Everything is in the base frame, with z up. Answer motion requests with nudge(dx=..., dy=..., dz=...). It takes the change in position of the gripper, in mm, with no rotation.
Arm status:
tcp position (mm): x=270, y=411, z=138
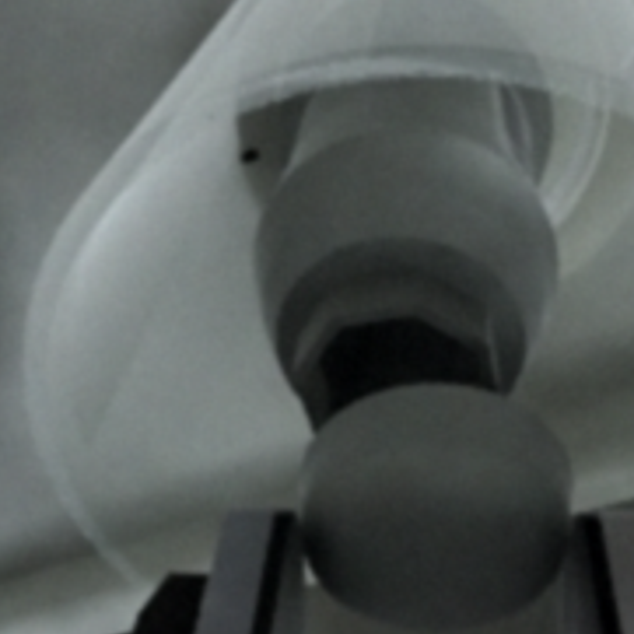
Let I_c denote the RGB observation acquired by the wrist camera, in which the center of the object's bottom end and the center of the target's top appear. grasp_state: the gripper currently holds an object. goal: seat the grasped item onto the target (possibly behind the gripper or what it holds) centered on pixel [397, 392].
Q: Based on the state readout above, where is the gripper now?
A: x=270, y=411, z=138
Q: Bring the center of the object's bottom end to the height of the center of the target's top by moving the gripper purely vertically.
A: nudge(dx=0, dy=0, dz=-11)
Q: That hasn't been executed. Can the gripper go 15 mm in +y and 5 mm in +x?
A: nudge(dx=5, dy=15, dz=0)
